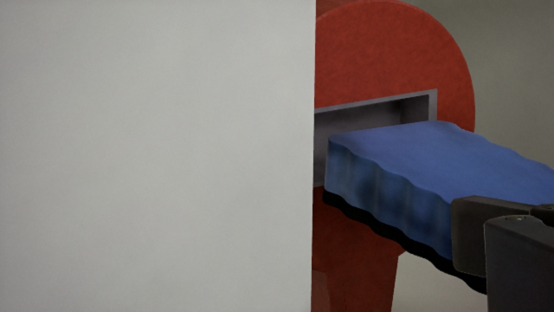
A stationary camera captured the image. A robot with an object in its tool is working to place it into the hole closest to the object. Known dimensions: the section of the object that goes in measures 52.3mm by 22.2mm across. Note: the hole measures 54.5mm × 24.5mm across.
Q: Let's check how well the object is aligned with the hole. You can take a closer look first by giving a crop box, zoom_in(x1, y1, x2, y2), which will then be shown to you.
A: zoom_in(230, 40, 460, 270)
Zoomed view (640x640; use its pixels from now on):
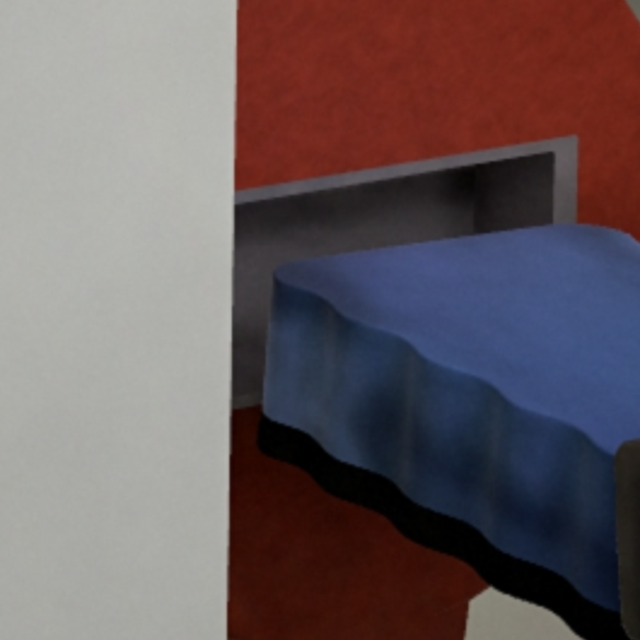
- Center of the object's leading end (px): (413,326)
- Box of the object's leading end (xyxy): [254, 219, 567, 435]
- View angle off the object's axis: 40.7 degrees
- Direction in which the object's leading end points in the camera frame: [-0.53, -0.30, 0.79]
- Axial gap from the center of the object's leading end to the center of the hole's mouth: 9.0 mm
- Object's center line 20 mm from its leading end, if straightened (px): (510,366)
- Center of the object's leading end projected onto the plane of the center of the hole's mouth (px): (371,308)
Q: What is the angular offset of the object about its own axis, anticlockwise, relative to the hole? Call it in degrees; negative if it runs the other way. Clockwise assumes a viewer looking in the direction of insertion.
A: -2.0
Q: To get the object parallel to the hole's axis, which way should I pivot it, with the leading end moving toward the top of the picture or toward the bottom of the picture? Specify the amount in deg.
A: 2.9 degrees down
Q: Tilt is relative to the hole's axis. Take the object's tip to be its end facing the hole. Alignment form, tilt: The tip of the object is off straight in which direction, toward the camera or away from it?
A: The tip is off straight by 1.8° toward the camera.
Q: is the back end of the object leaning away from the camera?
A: yes
